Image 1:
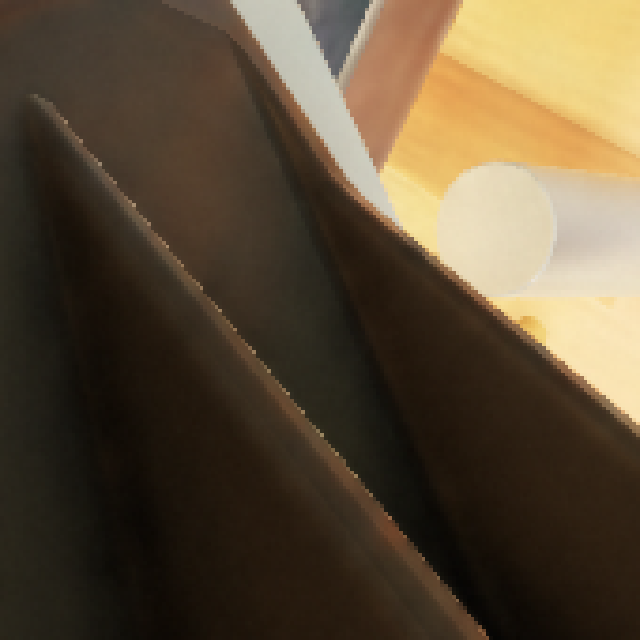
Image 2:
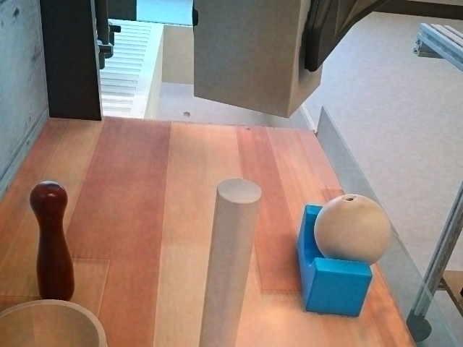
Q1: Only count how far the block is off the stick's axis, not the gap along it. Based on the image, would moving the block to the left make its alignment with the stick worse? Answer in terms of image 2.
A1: No
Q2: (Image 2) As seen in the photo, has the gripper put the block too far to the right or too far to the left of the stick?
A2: It has put it too far to the right.
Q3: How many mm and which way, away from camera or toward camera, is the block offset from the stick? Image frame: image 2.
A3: 2 mm toward the camera.
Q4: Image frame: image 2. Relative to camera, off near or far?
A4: Near
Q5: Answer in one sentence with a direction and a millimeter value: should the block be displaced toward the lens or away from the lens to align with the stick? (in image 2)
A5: It should be displaced 2 mm away from the lens.
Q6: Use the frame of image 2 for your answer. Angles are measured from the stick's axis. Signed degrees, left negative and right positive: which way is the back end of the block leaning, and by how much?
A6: -4°
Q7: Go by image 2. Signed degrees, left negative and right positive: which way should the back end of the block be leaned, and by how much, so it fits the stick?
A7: +4°
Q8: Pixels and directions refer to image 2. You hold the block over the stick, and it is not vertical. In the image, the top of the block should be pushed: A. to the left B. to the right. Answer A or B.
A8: B
